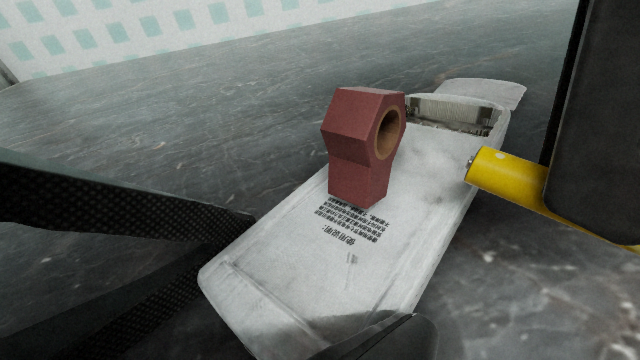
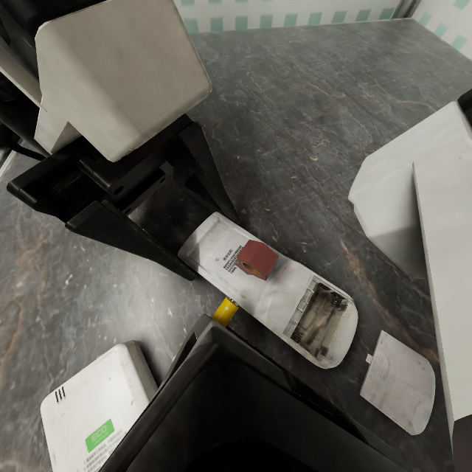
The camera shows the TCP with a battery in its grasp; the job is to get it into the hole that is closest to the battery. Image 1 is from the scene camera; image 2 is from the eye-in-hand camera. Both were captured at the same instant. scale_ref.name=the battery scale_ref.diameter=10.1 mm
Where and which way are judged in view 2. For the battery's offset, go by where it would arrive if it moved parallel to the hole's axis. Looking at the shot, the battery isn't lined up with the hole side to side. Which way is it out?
Right
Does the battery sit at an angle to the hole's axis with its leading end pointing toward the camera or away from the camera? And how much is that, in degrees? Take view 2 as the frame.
Toward, 9 deg
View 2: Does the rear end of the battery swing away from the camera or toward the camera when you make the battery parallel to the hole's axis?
Toward
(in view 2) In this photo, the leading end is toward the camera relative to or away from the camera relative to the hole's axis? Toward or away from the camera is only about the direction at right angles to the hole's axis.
Away
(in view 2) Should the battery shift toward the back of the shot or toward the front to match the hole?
Toward the front
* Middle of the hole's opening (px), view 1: (388, 133)
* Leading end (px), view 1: (468, 161)
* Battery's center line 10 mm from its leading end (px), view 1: (511, 178)
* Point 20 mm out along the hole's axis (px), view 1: (462, 149)
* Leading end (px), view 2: (233, 299)
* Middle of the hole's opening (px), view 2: (251, 269)
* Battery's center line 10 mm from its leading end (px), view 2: (224, 313)
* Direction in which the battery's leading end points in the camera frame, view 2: [0.60, -0.78, 0.17]
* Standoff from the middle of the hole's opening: 21.4 mm
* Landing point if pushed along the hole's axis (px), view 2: (252, 272)
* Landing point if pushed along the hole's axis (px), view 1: (391, 142)
